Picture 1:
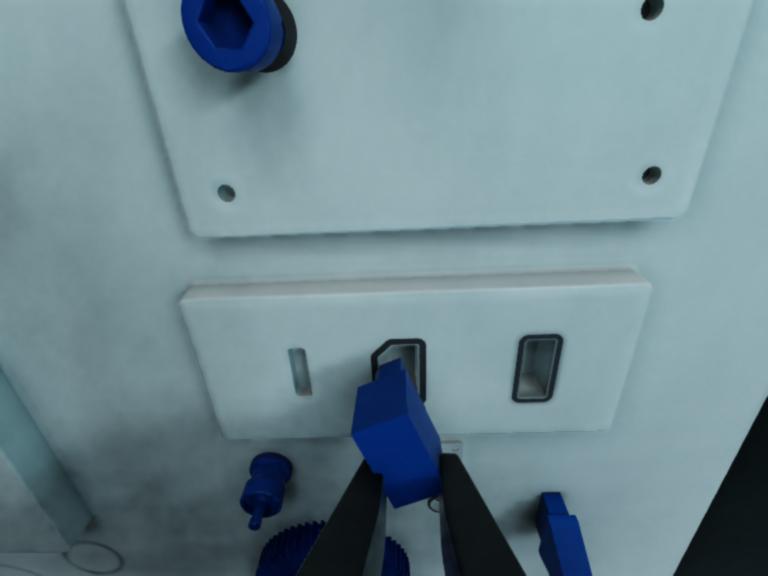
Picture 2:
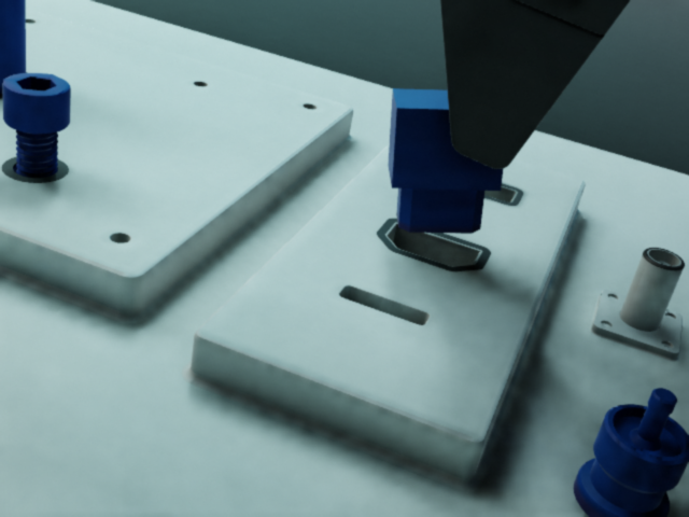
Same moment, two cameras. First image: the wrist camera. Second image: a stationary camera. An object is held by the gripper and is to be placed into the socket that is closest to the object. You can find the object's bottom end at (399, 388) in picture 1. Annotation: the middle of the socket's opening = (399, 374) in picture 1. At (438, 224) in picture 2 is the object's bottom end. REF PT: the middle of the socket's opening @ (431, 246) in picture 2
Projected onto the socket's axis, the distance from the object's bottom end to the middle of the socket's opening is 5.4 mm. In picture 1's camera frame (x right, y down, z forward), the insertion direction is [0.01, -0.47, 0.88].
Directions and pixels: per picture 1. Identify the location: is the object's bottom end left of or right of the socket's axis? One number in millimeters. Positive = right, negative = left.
0
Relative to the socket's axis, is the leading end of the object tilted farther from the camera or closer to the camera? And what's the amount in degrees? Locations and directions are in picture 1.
farther, 8 degrees
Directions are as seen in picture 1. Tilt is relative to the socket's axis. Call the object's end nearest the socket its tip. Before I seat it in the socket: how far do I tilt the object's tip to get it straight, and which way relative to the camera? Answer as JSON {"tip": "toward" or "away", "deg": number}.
{"tip": "toward", "deg": 8}
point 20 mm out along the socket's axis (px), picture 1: (400, 431)
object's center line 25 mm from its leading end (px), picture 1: (400, 459)
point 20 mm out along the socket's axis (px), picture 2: (453, 158)
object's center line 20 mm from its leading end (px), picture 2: (447, 130)
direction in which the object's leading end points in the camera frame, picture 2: [-0.03, 0.89, 0.46]
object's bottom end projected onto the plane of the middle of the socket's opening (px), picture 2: (432, 246)
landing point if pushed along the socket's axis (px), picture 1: (398, 374)
